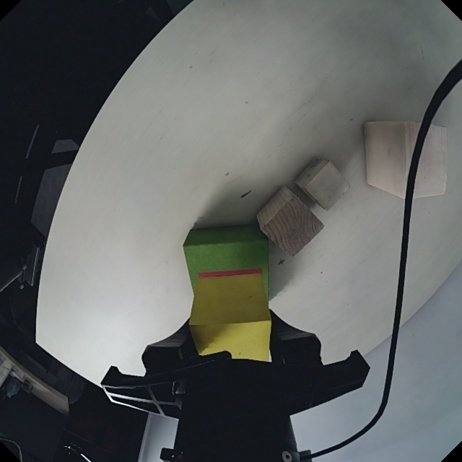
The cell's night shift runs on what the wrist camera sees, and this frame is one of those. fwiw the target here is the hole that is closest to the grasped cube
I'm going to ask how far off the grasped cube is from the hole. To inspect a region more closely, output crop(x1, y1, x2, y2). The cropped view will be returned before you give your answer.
crop(120, 210, 310, 400)
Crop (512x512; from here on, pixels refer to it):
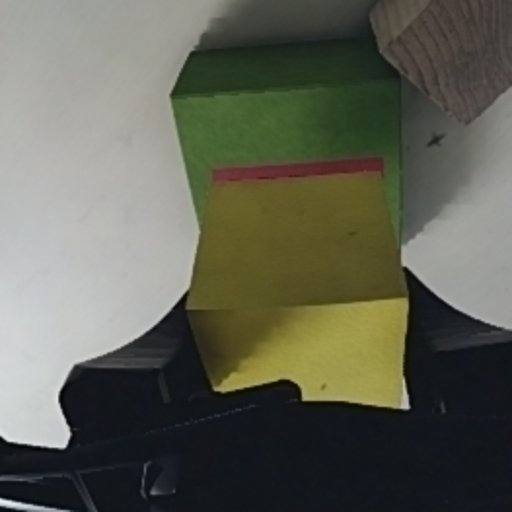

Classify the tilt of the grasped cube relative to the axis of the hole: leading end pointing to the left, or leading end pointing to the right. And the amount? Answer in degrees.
Left, 1°

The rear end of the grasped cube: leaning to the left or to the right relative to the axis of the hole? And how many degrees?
Right, 1°

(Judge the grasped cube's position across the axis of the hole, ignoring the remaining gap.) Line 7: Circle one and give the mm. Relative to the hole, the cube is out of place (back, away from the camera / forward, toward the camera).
Forward, toward the camera, 24.5 mm

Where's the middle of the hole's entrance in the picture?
[303, 230]

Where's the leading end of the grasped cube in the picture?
[300, 241]

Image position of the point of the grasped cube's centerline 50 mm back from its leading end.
[303, 344]

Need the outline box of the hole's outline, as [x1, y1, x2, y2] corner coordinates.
[225, 169, 372, 281]

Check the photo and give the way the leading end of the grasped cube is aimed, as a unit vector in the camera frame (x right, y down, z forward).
[-0.02, -0.39, 0.92]

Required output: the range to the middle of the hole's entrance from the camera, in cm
26.2 cm

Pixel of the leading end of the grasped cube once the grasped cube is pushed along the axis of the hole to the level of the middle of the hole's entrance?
[300, 186]
